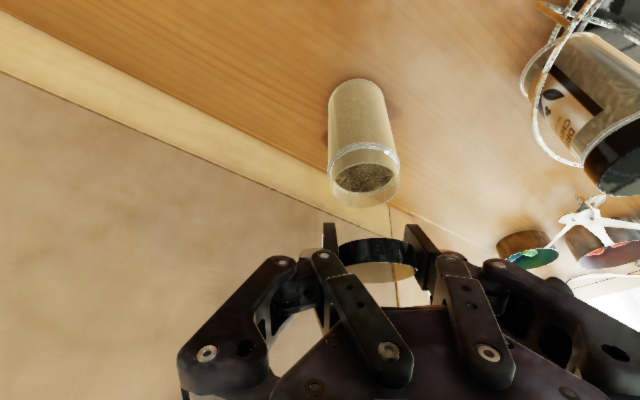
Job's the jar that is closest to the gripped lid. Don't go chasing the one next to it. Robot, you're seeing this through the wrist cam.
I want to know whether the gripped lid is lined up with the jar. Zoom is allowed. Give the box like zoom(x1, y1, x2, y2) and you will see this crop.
zoom(280, 110, 480, 310)
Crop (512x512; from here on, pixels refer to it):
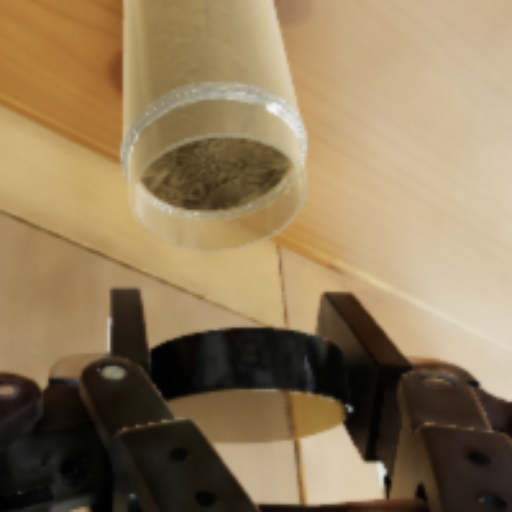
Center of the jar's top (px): x=217, y=198
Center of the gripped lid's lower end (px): x=238, y=365
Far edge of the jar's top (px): x=223, y=252
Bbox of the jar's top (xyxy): [129, 132, 308, 252]
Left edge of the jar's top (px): x=129, y=208
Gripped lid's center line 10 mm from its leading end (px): x=242, y=409
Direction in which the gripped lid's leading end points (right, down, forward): [0.02, -0.86, 0.50]
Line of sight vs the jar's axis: 48 deg
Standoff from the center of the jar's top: 30 mm
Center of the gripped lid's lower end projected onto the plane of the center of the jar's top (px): x=226, y=258
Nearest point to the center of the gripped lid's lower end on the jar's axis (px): x=229, y=310
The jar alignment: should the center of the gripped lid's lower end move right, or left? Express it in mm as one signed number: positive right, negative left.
-1
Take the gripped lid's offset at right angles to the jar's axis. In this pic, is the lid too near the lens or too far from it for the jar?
Too far
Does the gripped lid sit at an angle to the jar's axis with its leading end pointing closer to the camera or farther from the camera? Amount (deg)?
Closer, 10 deg
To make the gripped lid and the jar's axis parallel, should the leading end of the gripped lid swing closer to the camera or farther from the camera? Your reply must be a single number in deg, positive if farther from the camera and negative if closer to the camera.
10
